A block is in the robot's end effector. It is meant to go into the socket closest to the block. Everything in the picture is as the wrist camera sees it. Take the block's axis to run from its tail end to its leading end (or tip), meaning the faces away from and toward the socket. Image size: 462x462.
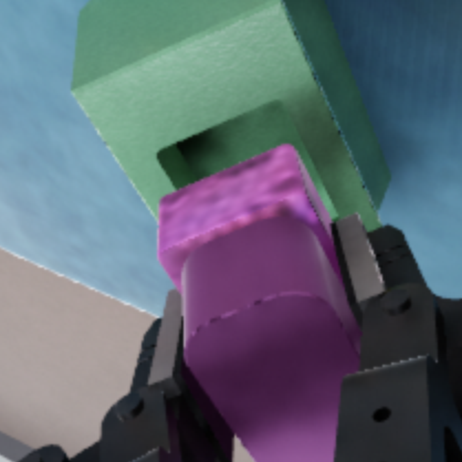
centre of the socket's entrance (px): (266, 215)
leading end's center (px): (280, 272)
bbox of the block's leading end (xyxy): [155, 140, 391, 382]
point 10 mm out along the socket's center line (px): (272, 240)
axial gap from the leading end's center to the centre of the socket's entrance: 27.5 mm
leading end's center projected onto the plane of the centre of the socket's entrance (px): (262, 197)
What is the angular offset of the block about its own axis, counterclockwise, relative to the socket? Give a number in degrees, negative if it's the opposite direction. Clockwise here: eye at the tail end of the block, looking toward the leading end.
1.1
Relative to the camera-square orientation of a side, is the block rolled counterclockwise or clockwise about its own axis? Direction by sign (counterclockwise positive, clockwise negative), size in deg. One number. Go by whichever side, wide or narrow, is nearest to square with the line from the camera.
15.2
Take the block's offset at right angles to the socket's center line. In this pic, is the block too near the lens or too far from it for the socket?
Too near
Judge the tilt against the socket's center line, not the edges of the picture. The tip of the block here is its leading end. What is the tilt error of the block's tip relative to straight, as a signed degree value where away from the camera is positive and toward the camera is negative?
+4.8°
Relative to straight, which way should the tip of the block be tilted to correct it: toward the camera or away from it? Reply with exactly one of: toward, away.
toward
